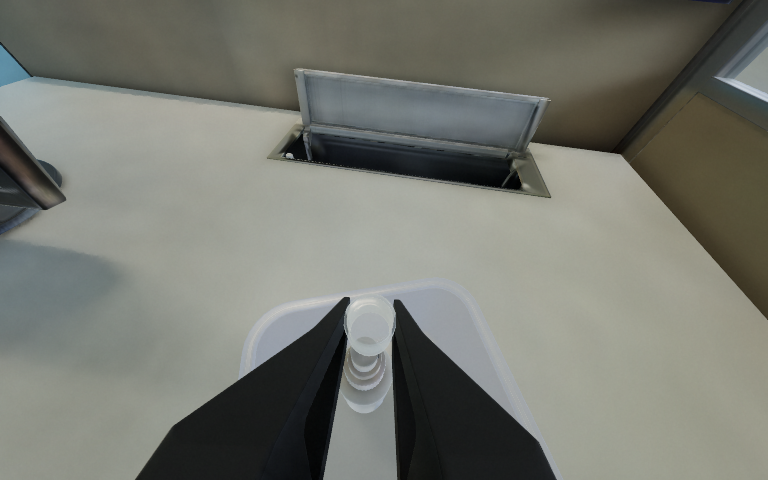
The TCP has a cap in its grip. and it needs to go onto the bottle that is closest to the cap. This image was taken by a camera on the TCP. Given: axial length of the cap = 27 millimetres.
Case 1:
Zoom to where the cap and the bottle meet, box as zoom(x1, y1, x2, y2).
zoom(300, 280, 400, 380)
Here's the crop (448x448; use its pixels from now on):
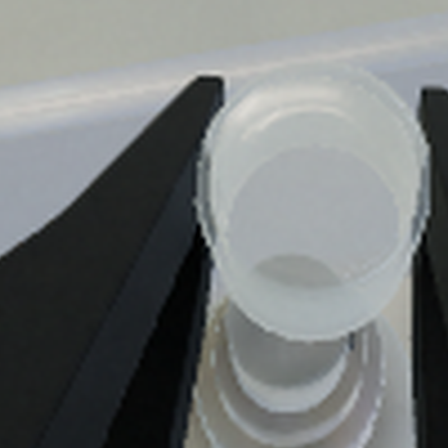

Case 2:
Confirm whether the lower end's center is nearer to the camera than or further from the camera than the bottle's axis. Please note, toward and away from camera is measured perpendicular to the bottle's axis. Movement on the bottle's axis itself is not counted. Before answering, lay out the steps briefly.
Lower end at (313, 233), bottle at (289, 315)
Gap along the axis ≈ 2.2 mm
Pushed straight on, it lands at (313, 240)
Its miss has a component of 74.9 px further from the camera
Scale that way ≈ 9.54 px/mm
Offset = 74.9 / 9.54 = 7.9 mm
So: further

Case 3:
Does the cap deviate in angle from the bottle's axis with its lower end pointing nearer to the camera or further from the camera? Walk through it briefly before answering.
Lower end at (313, 233)
20 mm back along its center line: (314, 189)
If it were straight, that would be at (316, 165)
The difference has a component of 24.0 px nearer to the camera
At about 10.36 px/mm, that's 24.0 / 10.36 = 2.3 mm
Its rear end leans asin(2.3 / 20) = 7° that way, so its lower end points further from the camera
So: further
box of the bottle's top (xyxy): [225, 251, 351, 385]
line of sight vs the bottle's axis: 14°
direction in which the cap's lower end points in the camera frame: [-0.05, 0.54, 0.84]
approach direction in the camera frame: [-0.06, 0.63, 0.77]
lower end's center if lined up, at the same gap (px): (289, 310)
